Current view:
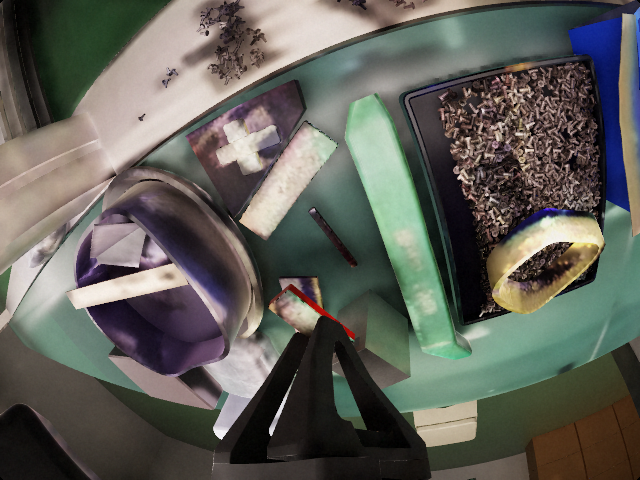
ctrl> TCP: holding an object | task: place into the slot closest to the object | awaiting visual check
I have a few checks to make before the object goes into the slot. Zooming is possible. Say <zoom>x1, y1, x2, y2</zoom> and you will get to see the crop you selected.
<zoom>250, 250, 380, 380</zoom>
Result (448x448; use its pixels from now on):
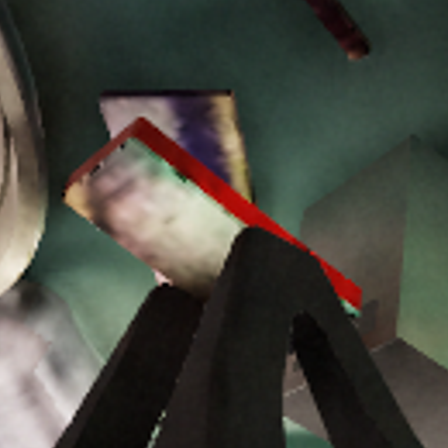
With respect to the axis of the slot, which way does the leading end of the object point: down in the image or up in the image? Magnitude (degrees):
Down, 2°
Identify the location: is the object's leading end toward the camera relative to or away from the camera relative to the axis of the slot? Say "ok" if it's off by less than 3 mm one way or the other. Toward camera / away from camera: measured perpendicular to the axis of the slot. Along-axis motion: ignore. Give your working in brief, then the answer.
Leading end at (321, 326), slot at (334, 336)
Gap along the axis ≈ 4.1 mm
Pushed straight in, it lands at (339, 338)
Its miss has a component of 5.2 px toward the camera
Scale that way ≈ 2.98 px/mm
Offset = 5.2 / 2.98 = 1.7 mm
Answer: ok
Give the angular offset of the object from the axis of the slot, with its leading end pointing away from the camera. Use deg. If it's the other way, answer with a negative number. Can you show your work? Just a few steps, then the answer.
If it were straight, the object would be seen about 61° from end-on
It's seen about 60° from end-on
Its rear end leans 61 - 60 = 1° toward the camera, so its leading end points away from the camera
Answer: +1
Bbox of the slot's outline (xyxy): [292, 296, 378, 373]
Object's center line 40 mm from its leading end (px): (135, 185)
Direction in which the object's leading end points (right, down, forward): [0.73, 0.65, 0.21]
